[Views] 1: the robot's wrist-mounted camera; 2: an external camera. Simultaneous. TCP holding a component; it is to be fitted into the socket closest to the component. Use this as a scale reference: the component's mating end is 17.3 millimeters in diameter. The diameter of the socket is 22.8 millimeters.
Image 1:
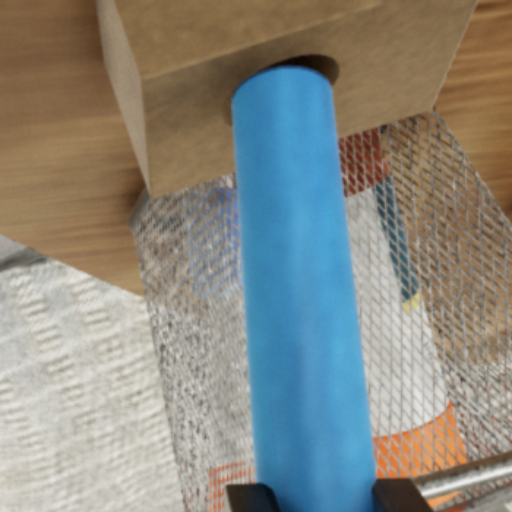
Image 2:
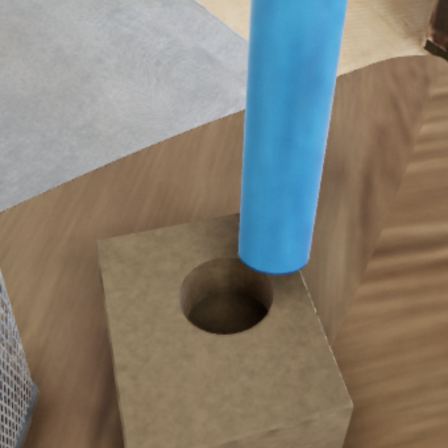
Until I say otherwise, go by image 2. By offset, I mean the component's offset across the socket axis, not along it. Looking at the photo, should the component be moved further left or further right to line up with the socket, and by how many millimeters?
Further left, 12 mm
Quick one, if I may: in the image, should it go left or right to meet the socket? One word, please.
left
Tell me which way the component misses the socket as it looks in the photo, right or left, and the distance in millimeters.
Right, 12 millimeters
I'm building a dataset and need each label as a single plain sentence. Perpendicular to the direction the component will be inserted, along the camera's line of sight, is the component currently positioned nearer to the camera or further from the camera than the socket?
It is positioned further from the camera.
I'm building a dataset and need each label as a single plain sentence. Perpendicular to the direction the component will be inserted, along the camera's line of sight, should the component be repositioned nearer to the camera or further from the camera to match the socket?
It should be repositioned nearer to the camera.
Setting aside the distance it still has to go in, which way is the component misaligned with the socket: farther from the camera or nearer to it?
Farther
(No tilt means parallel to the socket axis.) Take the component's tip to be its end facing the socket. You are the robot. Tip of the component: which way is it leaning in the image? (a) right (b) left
b
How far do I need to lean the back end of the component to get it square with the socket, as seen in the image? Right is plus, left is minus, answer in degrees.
-4°
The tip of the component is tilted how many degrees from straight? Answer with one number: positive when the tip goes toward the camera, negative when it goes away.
+17°
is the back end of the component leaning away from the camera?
yes
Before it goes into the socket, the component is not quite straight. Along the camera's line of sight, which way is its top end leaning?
Away from the camera
